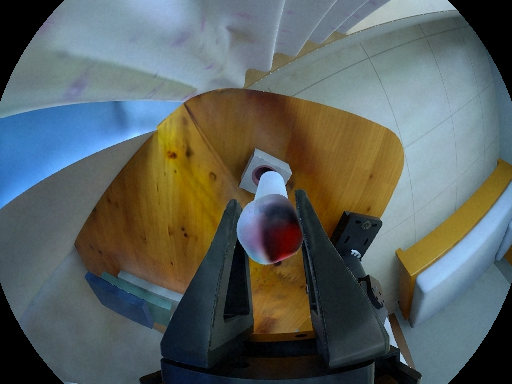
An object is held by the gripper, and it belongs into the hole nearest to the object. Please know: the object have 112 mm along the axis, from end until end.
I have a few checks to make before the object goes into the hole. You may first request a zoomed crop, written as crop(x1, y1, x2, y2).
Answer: crop(160, 110, 310, 260)
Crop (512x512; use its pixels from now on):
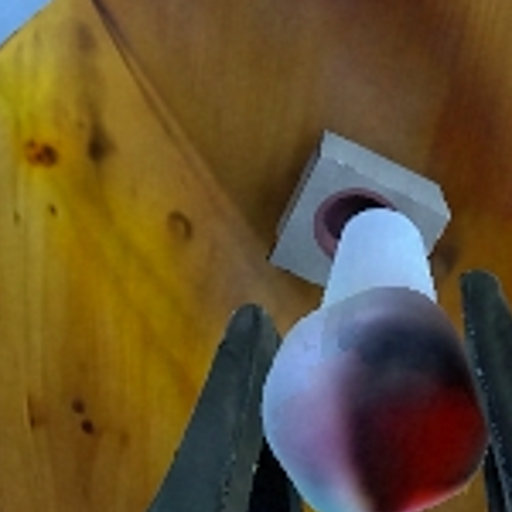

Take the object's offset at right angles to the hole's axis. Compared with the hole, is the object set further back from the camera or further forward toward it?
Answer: Further forward

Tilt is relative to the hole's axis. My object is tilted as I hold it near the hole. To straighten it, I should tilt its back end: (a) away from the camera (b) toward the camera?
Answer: a

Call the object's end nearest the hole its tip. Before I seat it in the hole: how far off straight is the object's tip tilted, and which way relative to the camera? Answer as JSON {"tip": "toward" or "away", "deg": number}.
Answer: {"tip": "away", "deg": 10}

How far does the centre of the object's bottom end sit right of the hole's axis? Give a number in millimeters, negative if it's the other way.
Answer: 7.2

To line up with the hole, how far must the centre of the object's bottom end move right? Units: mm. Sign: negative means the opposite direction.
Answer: -7.2
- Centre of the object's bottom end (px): (381, 248)
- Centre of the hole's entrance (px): (357, 229)
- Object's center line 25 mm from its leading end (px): (382, 271)
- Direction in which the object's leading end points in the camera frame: [0.08, -0.29, 0.96]
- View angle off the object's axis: 14°

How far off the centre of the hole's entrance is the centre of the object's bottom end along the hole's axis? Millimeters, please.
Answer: Unclear from this far: about 27 to 50 mm. A closer look would help.
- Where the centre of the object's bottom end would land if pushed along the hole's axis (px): (377, 208)
